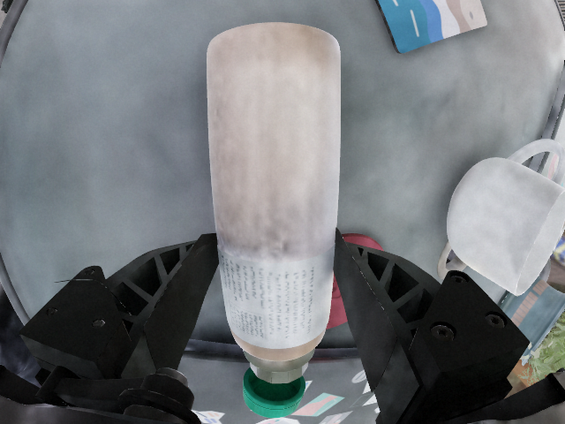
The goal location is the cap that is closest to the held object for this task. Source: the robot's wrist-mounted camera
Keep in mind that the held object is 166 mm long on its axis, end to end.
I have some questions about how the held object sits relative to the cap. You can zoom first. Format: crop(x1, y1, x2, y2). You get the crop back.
crop(140, 144, 420, 424)
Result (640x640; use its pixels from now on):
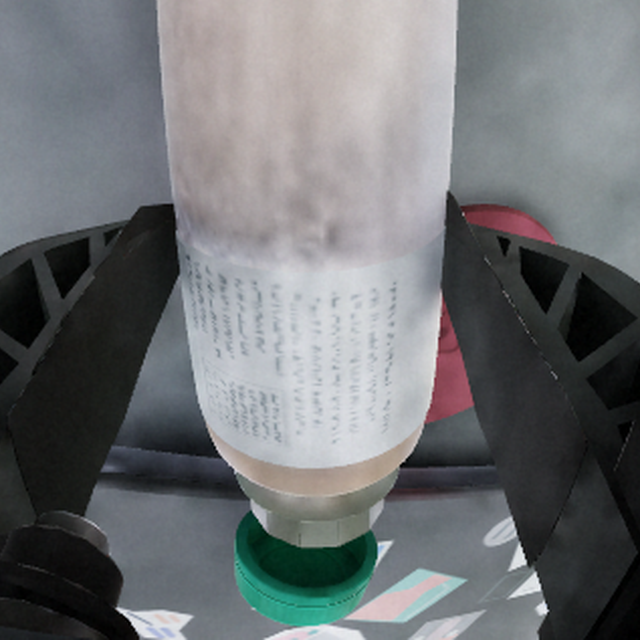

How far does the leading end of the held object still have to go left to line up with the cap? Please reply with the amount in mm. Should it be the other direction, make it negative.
0.3

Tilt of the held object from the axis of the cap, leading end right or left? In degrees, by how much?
8° right

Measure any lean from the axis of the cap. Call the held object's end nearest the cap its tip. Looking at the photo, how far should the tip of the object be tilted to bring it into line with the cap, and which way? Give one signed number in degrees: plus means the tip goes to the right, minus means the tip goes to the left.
-8°

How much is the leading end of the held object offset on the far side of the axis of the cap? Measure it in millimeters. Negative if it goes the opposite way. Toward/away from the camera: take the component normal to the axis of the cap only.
-0.2
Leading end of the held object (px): [317, 497]
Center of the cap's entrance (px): [307, 542]
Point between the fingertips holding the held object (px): [310, 203]
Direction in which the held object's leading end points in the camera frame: [0.01, 0.95, 0.31]
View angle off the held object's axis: 40°
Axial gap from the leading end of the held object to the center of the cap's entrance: 19.7 mm
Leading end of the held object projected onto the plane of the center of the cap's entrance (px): [308, 542]
